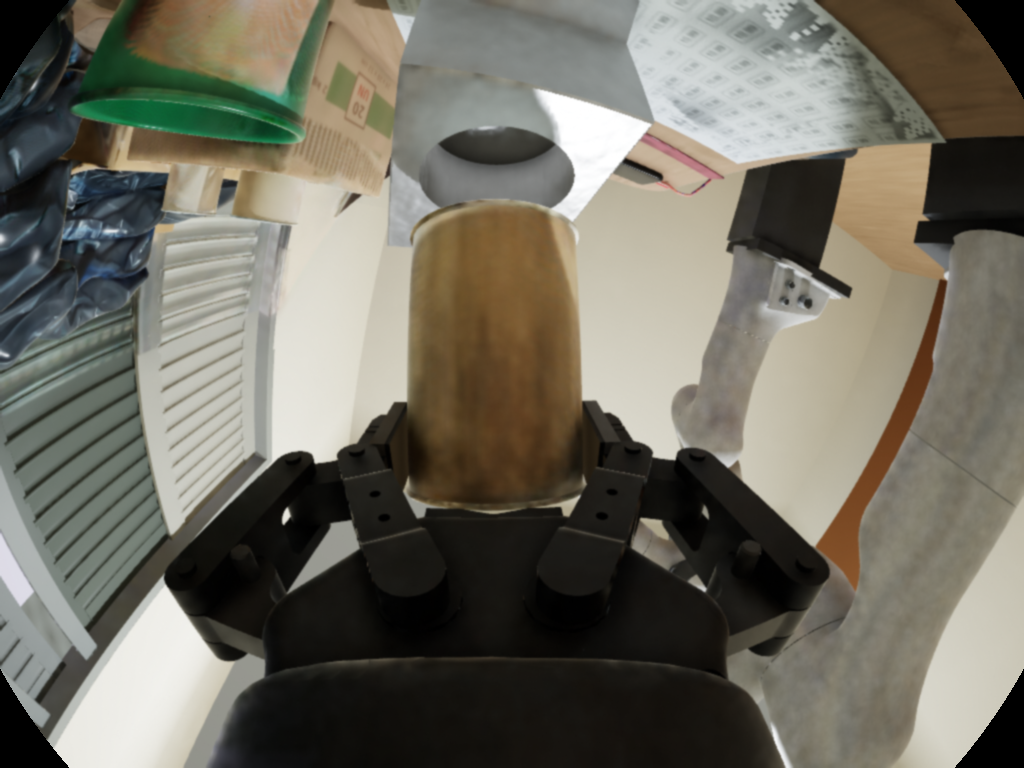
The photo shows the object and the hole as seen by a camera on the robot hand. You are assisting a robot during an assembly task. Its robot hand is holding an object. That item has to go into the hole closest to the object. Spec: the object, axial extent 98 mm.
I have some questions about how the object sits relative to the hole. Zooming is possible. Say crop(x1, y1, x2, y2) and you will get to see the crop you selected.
crop(190, 0, 800, 610)
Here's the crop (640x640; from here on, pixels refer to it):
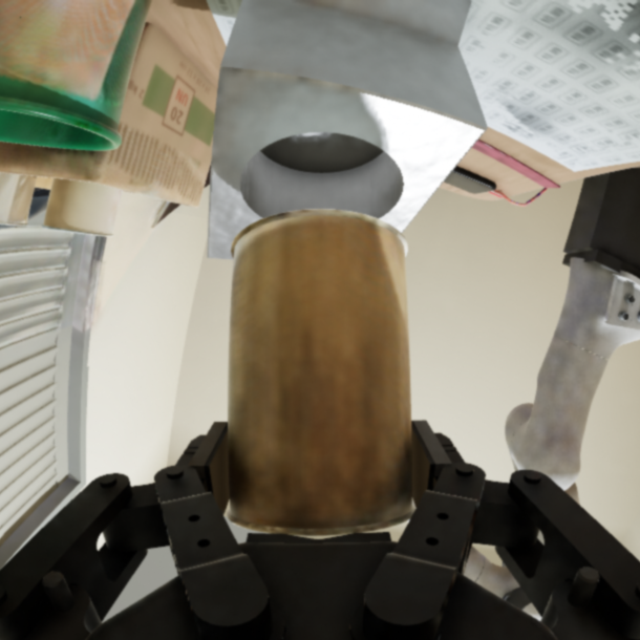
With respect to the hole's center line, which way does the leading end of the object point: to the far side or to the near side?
near side
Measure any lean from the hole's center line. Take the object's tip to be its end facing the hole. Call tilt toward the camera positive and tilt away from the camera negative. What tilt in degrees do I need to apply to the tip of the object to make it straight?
-8°
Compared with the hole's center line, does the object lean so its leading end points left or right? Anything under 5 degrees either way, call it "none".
none
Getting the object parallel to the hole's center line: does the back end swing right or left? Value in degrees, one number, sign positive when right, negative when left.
-1
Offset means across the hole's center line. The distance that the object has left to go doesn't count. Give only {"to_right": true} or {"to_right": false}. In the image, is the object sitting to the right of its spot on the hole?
{"to_right": false}
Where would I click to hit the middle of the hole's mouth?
(321,189)
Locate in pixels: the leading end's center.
(319,249)
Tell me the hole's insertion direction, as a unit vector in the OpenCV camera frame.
[-0.01, -0.98, 0.19]
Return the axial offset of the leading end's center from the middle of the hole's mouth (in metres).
0.030
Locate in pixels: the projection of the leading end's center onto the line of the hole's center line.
(321,249)
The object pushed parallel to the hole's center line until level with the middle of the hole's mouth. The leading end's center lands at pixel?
(319,189)
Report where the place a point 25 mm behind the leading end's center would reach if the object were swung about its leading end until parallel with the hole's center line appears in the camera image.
(319,309)
